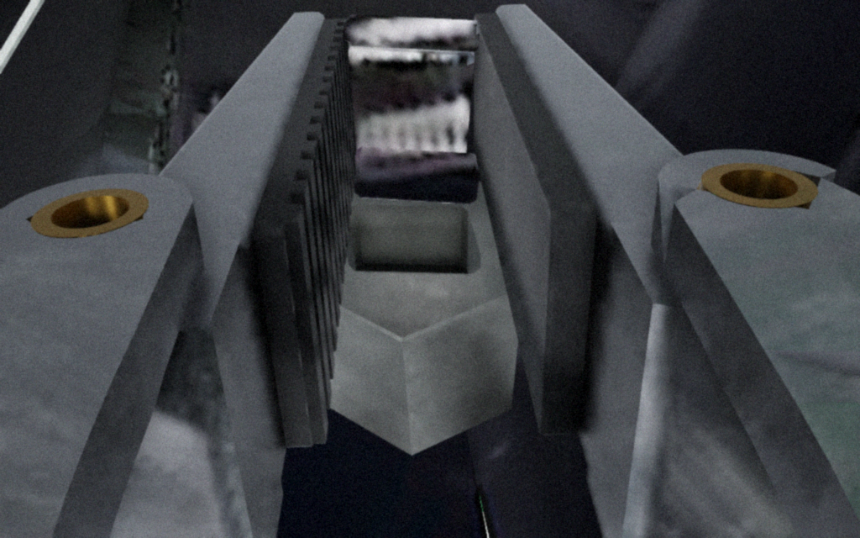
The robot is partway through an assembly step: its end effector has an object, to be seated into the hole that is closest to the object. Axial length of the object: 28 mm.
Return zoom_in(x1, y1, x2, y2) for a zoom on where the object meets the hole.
zoom_in(190, 0, 610, 420)
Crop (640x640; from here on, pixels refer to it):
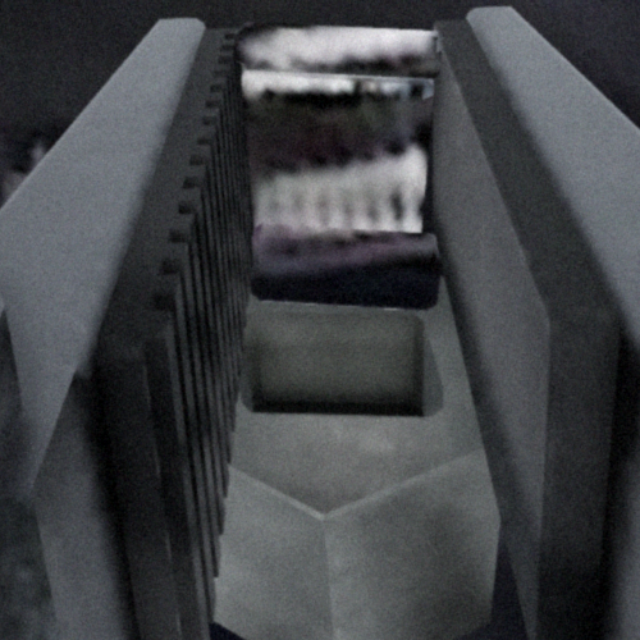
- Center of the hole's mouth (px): (338, 361)
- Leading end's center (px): (339, 278)
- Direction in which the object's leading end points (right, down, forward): [-0.04, 0.69, 0.72]
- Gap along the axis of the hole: 12 mm
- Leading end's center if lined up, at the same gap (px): (333, 277)
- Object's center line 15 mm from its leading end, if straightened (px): (333, 156)
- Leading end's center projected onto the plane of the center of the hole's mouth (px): (344, 362)
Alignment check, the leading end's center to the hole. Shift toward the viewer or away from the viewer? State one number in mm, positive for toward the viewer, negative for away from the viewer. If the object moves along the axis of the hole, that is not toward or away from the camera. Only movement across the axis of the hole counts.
0
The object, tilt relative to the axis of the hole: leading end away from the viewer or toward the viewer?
Toward
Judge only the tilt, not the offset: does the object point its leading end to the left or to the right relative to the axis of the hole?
Left
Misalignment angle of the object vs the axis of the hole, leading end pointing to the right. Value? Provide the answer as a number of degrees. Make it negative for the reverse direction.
-4
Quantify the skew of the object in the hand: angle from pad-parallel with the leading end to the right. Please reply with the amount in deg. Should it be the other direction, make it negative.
-3
